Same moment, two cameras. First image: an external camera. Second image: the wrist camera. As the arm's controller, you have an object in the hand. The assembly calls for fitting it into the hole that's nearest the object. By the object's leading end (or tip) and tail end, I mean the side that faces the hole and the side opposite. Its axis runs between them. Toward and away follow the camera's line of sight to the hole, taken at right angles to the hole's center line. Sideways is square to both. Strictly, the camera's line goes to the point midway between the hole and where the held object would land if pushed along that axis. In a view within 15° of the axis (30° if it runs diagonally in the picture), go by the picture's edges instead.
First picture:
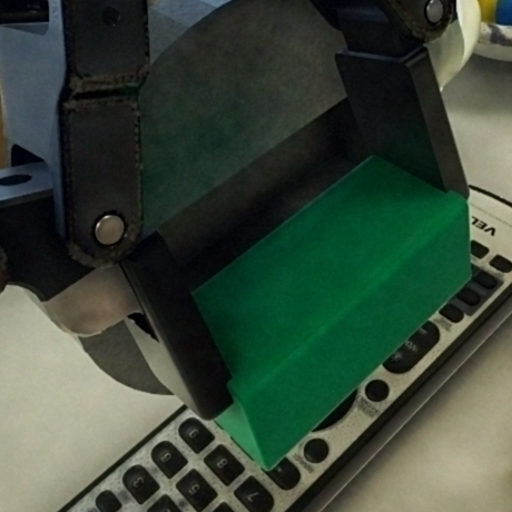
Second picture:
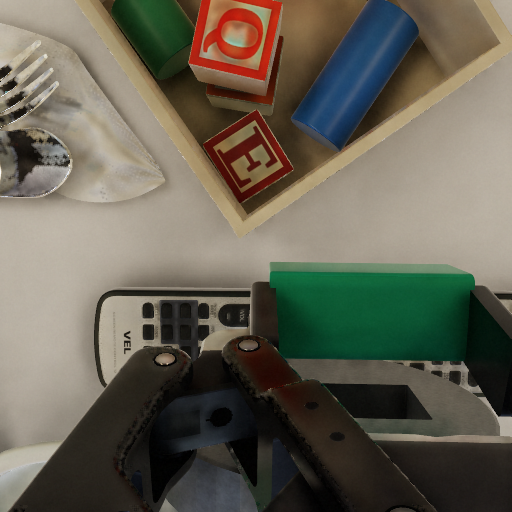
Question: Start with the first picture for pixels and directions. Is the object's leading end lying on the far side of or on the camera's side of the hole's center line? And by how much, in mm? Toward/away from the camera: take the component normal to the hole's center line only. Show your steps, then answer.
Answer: The first picture: leading end at [284, 265], hole at [277, 199]
The second picture: leading end at [361, 349], hole at [320, 398]
Let g be the gap along the axis, d the offset away from the first picture's camera, and s the offset downward in the first picture
s ≈ 11.2 mm
In the first picture it looks 9.1 mm out along the axis: 0.78 g + 0.62 d - 0.02 s = 9.1
In the second picture it looks 12.7 mm across the axis (right is positive): -0.56 d + 0.83 s = 12.7
Solving: g = 16.8 mm, d = -6.1 mm
=> Camera's side, 6.1 mm
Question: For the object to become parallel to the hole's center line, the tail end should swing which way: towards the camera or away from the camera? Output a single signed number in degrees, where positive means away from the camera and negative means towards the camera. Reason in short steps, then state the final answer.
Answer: If it were straight, the object would be seen about 55° from end-on
It's seen about 54° from end-on
Its tail end leans 55 - 54 = 1° towards the camera, so its leading end points away from the camera
=> 1
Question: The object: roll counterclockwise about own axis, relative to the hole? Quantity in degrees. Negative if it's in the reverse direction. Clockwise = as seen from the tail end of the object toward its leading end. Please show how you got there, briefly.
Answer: Across its leading end, its midline runs from [171, 356] to [379, 189]
Matched to the hole, that would run from [170, 355] to [379, 190]
So it's rolled about 1° counterclockwise
=> 1
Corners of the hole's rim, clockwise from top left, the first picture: [149, 232], [365, 83], [375, 174], [183, 323]
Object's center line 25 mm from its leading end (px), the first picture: [367, 327]
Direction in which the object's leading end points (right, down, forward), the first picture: [-0.69, -0.38, 0.62]
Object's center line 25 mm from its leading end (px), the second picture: [364, 272]
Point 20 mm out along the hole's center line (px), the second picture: [322, 339]
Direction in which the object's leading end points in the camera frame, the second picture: [-0.01, 0.99, 0.12]
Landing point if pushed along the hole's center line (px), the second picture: [359, 399]
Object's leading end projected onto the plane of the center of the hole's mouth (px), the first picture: [235, 229]
